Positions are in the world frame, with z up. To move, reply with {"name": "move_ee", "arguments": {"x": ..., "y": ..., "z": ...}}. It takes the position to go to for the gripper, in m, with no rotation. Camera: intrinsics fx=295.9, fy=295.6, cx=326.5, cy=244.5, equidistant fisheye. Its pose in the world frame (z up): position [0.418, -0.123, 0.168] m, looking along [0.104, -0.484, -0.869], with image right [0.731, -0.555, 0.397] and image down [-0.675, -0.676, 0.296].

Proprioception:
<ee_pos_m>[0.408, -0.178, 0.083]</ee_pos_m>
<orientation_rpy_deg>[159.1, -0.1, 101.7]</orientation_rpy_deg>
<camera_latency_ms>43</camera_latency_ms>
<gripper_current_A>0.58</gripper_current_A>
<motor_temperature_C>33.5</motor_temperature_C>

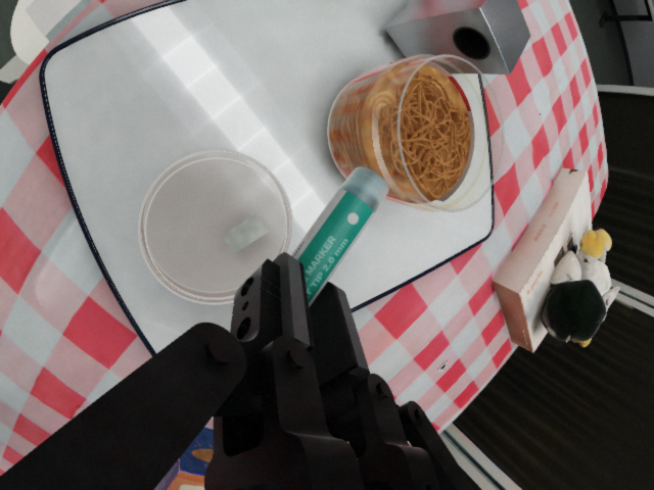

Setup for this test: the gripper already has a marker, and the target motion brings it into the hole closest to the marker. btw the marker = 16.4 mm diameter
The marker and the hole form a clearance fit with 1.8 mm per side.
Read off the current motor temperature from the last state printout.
33.5 C
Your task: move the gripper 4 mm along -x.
{"name": "move_ee", "arguments": {"x": 0.404, "y": -0.178, "z": 0.083}}
